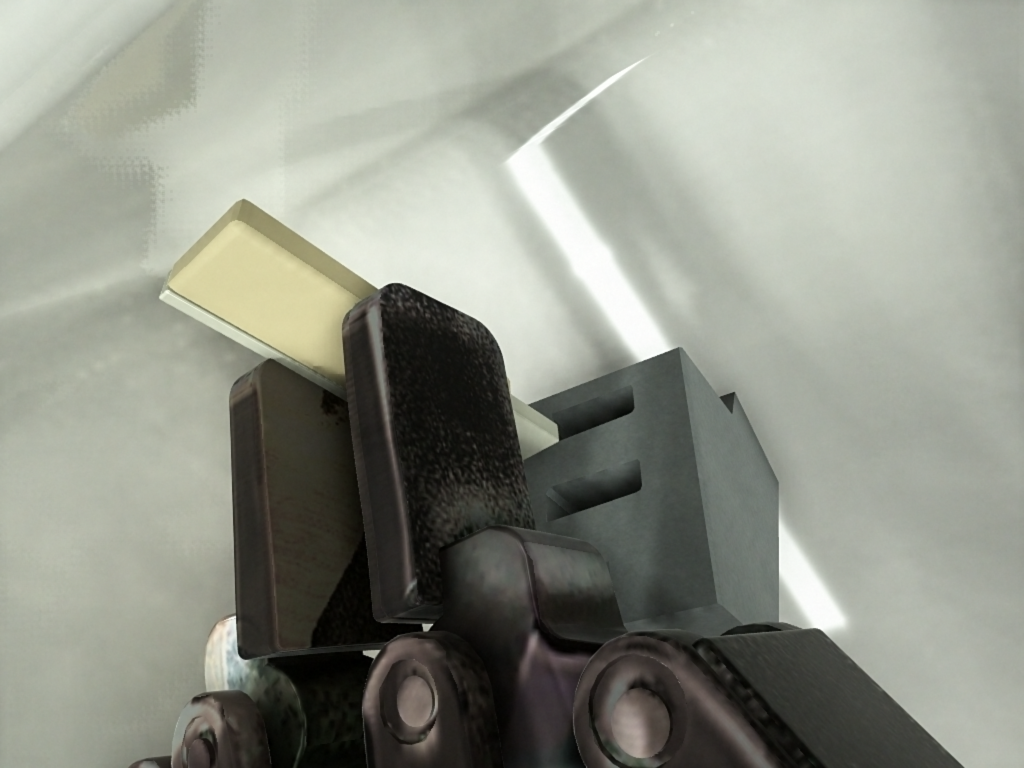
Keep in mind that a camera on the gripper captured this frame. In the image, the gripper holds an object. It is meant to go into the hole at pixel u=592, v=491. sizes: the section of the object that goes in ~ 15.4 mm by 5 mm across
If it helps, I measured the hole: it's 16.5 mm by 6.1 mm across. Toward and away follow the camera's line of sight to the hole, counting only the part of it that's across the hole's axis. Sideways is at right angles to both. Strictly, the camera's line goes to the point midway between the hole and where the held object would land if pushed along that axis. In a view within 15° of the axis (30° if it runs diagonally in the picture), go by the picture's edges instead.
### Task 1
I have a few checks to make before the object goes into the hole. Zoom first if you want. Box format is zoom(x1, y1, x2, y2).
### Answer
zoom(160, 70, 770, 680)
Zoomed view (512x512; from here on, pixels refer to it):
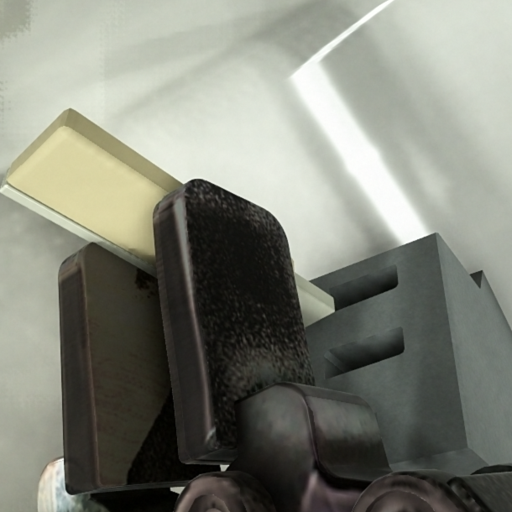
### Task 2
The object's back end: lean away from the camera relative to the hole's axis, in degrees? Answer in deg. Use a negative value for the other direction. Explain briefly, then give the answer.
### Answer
If it were straight, the object would be seen about 46° from end-on
It's seen about 50° from end-on
Its back end leans 50 - 46 = 4° away from the camera, so its leading end points towards the camera
Answer: 4
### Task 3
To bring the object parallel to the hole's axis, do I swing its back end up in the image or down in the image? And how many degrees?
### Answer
7 degrees up
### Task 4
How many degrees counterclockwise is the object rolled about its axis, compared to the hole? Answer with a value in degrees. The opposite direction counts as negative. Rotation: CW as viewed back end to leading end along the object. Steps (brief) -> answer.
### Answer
Across its leading end, its midline runs from (285, 331) to (335, 304)
Matched to the hole, that would run from (285, 329) to (335, 306)
So it's rolled about 3° counterclockwise
Answer: 3
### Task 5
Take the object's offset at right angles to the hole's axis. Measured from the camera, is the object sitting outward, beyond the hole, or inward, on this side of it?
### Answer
Outward
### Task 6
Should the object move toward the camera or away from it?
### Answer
toward
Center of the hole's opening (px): (362, 353)
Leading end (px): (309, 318)
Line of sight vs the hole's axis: 40 degrees
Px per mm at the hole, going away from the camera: 4.3
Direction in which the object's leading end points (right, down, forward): [0.67, 0.45, 0.59]
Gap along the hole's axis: 7.8 mm
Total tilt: 8 degrees
